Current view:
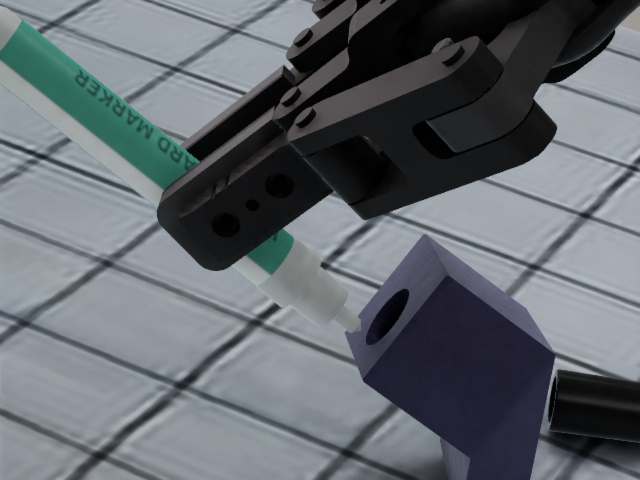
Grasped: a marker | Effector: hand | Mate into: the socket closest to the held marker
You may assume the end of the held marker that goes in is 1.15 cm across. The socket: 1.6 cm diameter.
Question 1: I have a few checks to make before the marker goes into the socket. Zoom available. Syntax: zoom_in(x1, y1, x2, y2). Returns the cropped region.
zoom_in(210, 200, 470, 460)
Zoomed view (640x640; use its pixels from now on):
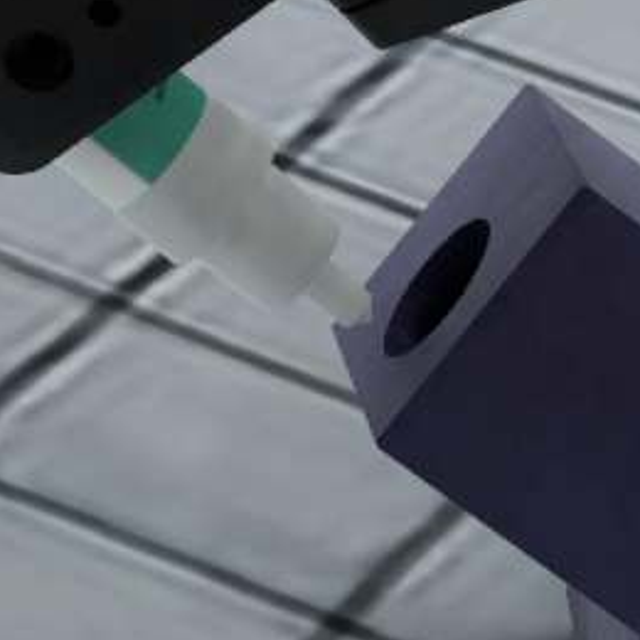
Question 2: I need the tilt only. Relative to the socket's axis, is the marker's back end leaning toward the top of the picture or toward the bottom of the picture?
Up
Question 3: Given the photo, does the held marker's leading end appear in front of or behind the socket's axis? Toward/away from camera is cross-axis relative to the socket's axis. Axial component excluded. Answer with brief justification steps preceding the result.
Leading end at (372, 322), socket at (436, 287)
Gap along the axis ≈ 2.3 mm
Pushed straight in, it lands at (391, 335)
Its miss has a component of 9.0 px away from the viewer
Scale that way ≈ 3.06 px/mm
Offset = 9.0 / 3.06 = 2.9 mm
Final answer: Behind
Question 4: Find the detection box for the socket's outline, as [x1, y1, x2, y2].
[383, 218, 489, 357]
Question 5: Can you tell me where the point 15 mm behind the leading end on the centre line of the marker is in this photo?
(255, 228)
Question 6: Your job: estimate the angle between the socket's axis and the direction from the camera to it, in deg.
73 degrees
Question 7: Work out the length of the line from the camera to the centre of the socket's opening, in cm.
54.9 cm
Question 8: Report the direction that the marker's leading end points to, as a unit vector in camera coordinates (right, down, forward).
[0.75, 0.60, 0.27]
